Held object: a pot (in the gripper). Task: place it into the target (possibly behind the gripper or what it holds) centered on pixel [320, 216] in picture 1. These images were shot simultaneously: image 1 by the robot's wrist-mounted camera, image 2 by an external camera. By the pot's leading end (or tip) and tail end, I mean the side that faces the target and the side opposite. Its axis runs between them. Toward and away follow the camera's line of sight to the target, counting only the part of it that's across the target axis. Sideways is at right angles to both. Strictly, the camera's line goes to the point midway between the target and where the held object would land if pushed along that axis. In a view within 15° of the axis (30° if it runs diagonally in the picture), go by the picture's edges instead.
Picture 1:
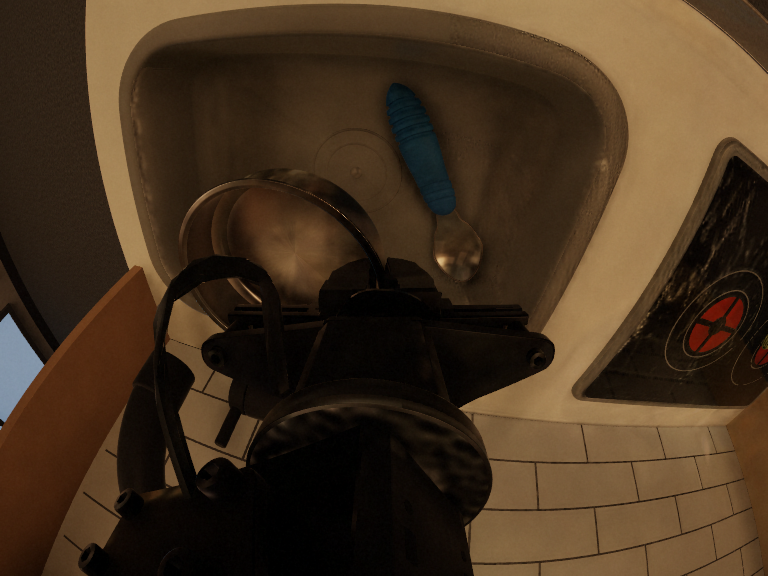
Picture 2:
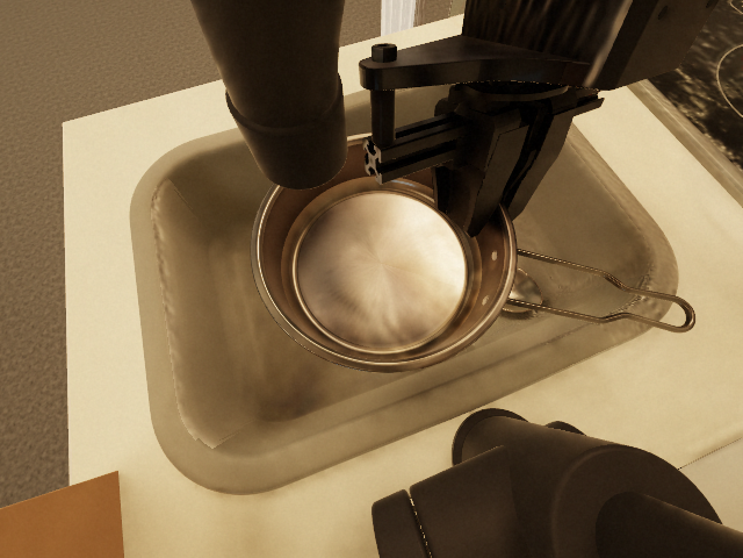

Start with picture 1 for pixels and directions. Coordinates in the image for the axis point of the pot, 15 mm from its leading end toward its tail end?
(284, 270)
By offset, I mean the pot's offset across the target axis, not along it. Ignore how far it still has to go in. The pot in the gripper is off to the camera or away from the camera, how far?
Away from the camera, 23.9 mm.
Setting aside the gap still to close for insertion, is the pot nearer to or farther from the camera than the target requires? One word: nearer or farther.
farther
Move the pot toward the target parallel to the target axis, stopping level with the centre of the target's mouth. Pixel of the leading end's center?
(296, 250)
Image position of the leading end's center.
(295, 252)
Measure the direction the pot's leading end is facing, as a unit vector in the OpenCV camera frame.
[0.14, -0.62, 0.77]
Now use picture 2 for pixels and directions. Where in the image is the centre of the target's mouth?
(388, 220)
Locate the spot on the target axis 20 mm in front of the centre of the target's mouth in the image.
(389, 196)
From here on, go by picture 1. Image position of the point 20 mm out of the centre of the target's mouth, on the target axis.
(305, 238)
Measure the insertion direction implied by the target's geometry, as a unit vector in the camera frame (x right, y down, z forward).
[0.15, -0.61, 0.78]
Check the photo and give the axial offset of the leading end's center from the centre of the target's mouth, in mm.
1.3
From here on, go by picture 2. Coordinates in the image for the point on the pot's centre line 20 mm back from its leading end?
(382, 244)
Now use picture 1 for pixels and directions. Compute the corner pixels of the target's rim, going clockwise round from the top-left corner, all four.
(123, 51), (626, 98), (501, 373), (171, 300)
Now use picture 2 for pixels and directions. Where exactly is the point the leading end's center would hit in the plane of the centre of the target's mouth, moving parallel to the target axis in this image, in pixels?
(381, 265)
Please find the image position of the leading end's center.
(381, 263)
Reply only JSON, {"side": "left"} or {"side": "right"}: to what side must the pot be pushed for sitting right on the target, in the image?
{"side": "right"}
